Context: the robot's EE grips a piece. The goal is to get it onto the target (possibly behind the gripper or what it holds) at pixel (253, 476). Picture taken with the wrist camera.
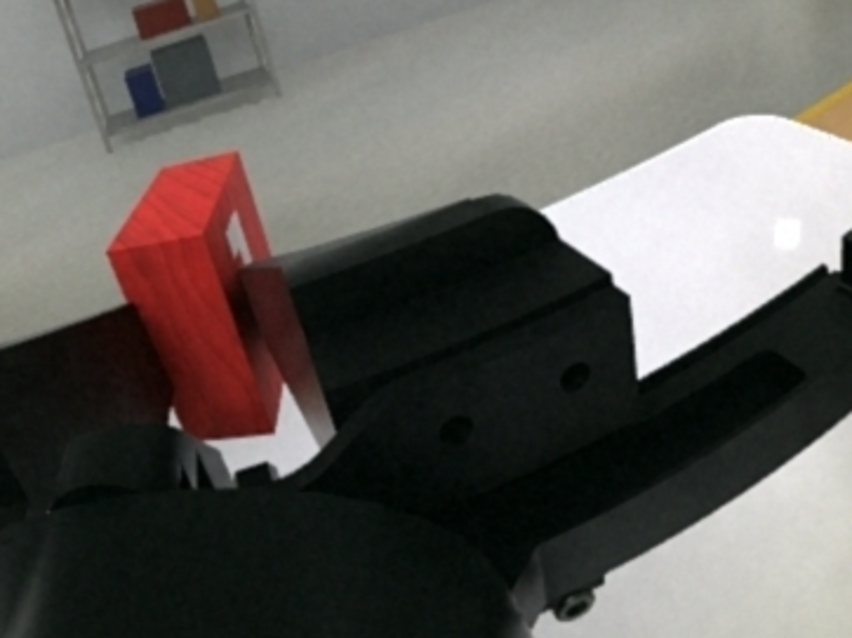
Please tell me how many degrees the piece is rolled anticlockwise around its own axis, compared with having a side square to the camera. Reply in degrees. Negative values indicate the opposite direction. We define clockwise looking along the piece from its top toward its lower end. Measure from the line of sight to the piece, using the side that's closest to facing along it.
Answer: -21
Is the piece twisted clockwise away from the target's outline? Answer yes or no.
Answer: Yes
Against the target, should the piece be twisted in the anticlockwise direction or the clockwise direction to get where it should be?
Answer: anticlockwise
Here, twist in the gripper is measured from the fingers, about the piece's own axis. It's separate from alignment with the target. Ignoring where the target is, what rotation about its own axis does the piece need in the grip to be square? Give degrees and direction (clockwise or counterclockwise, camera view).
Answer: 14° counterclockwise
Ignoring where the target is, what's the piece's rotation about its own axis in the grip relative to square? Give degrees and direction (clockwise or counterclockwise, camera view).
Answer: 14° clockwise
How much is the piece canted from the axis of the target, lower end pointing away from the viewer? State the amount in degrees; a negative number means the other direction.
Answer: -2
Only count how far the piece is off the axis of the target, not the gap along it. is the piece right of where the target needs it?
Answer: yes
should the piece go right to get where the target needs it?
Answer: no
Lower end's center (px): [245, 380]
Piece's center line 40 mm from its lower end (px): [190, 230]
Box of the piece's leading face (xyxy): [187, 324, 293, 443]
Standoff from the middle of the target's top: 31.3 mm
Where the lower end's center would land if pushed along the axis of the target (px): [278, 468]
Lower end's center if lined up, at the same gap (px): [218, 388]
